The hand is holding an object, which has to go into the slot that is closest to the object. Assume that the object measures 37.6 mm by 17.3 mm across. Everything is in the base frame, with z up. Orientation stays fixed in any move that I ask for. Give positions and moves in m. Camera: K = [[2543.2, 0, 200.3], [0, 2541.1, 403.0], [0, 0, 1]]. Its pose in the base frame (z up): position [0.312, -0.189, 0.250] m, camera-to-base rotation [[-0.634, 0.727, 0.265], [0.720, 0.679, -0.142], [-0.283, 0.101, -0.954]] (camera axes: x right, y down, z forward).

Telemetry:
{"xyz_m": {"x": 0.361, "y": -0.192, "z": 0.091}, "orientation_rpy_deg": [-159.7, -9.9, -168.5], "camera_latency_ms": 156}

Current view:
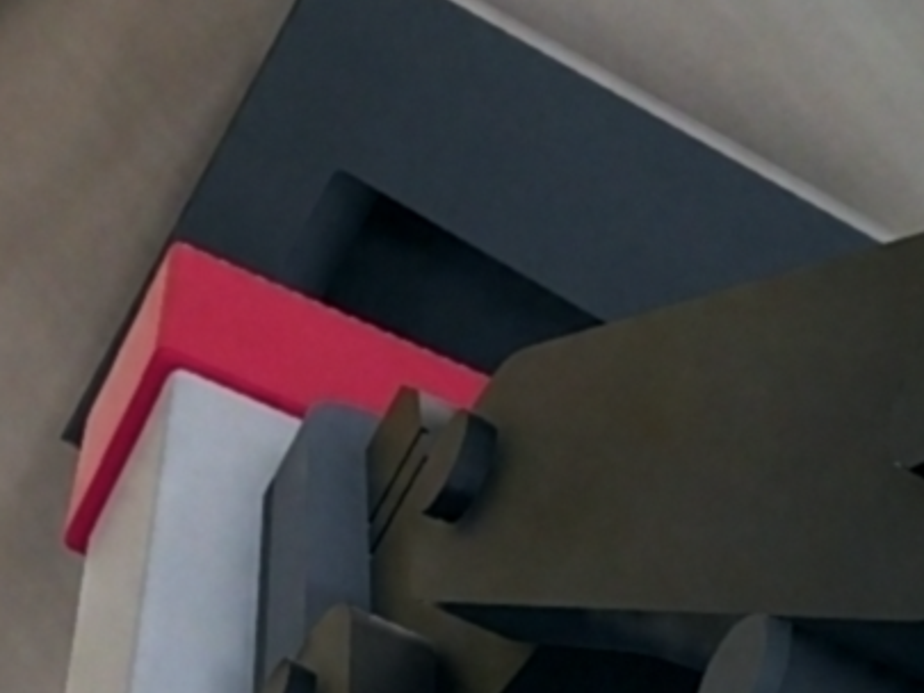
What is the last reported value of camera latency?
156 ms

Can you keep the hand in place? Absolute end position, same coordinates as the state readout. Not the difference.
{"x": 0.361, "y": -0.192, "z": 0.091}

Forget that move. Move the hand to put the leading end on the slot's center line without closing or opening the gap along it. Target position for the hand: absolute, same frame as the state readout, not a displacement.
{"x": 0.356, "y": -0.189, "z": 0.091}
